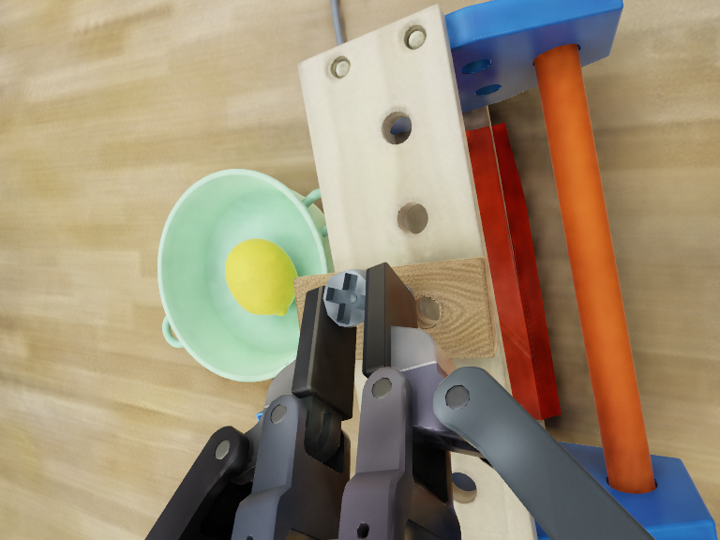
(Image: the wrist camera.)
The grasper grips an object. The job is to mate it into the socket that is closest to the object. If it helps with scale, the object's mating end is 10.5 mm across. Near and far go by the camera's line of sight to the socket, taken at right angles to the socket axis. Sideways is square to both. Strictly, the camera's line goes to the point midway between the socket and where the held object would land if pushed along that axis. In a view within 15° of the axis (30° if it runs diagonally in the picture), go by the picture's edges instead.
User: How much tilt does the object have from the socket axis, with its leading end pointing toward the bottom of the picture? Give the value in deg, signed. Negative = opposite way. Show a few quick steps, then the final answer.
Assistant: Leading end at (404, 295)
50 mm back along its center line: (350, 298)
If it were straight, that would be at (352, 316)
The difference has a component of 16.8 px toward the top of the picture
At about 3.19 px/mm, that's 16.8 / 3.19 = 5.3 mm
Its rear end leans asin(5.3 / 50) = 6° that way, so its leading end points toward the bottom of the picture
Final answer: 6

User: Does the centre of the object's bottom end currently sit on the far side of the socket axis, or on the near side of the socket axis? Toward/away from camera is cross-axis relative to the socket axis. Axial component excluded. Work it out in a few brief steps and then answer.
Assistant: Leading end at (404, 295), socket at (424, 312)
Gap along the axis ≈ 3.5 mm
Pushed straight in, it lands at (407, 294)
Its miss has a component of 6.8 px to the far side
Scale that way ≈ 2.25 px/mm
Offset = 6.8 / 2.25 = 3.0 mm
Final answer: Far side

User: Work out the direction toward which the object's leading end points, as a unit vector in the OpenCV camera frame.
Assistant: [0.43, 0.03, 0.90]
